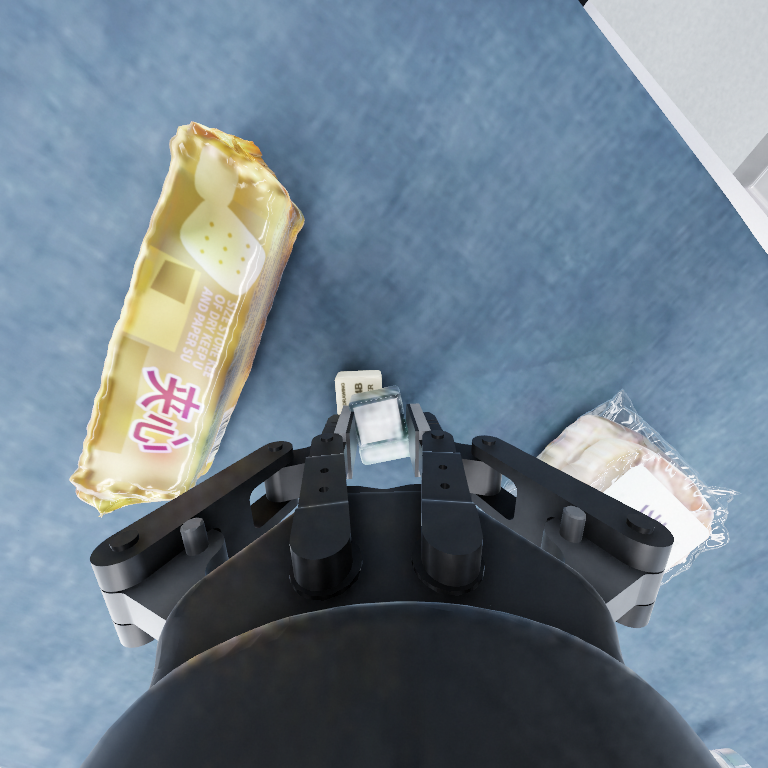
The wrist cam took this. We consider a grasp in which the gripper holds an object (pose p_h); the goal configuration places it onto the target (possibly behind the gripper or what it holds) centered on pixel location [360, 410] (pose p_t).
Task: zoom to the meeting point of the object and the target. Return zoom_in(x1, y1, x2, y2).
zoom_in(300, 340, 450, 490)
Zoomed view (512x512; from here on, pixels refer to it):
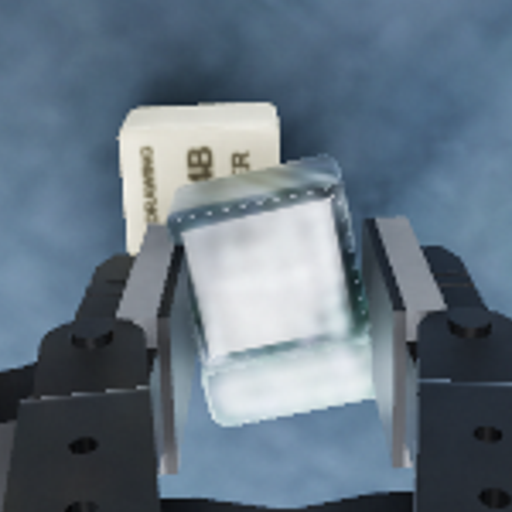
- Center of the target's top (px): (204, 242)
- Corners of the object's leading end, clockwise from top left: (170, 185), (335, 150), (377, 347), (220, 379)
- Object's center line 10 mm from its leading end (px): (276, 293)
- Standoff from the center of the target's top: 2.7 mm
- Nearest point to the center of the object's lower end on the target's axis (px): (204, 248)
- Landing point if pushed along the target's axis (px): (275, 262)

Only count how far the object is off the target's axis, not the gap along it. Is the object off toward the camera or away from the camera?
away from the camera

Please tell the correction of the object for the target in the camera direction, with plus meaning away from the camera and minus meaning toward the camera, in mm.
-3.4 mm

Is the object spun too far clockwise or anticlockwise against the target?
anticlockwise

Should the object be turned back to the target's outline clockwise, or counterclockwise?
clockwise
